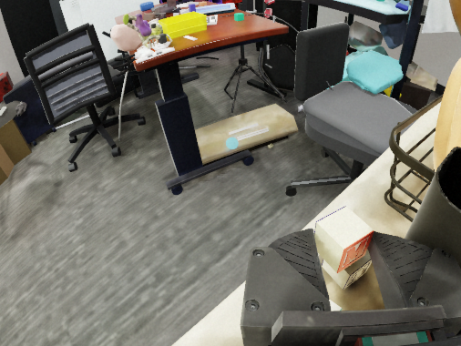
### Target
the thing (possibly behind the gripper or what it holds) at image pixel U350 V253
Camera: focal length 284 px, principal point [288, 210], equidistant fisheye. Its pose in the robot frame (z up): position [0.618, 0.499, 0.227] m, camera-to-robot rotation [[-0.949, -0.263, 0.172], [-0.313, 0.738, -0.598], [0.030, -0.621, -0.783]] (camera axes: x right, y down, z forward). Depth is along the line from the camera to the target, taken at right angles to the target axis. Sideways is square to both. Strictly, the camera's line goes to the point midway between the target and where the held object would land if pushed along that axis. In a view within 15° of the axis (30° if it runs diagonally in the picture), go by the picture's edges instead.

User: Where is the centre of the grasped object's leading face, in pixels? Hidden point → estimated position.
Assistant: [338, 251]

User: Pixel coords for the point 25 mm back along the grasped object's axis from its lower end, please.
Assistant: [344, 229]

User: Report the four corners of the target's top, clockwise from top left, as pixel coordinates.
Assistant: [325, 249], [351, 232], [375, 256], [350, 276]

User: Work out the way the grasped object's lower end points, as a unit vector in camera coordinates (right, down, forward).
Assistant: [-0.03, 0.71, 0.71]

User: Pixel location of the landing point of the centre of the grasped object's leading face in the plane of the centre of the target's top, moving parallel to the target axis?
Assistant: [336, 258]

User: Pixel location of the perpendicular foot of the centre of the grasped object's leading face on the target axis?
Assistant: [353, 246]

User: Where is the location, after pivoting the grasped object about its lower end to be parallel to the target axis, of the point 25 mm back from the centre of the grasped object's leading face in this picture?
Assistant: [344, 233]

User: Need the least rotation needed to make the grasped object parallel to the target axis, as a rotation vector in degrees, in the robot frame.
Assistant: [-6, -2, 0]

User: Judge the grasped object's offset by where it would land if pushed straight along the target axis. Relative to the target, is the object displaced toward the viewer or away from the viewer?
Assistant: Toward the viewer

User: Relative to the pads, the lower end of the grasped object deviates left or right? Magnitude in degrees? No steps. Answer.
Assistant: 0°

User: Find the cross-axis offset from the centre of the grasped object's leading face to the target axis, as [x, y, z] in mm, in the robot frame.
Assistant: [-10.6, -8.4, 0.0]

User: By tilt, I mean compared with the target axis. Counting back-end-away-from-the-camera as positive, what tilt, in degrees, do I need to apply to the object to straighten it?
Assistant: -6 degrees

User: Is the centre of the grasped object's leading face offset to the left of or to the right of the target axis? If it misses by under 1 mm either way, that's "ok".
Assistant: left

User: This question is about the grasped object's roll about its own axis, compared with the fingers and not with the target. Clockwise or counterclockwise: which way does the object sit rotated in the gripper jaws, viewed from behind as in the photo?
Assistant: Counterclockwise

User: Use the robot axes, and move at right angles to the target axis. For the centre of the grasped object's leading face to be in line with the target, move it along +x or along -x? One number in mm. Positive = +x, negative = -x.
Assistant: -11

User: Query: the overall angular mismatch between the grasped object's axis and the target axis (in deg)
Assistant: 7°
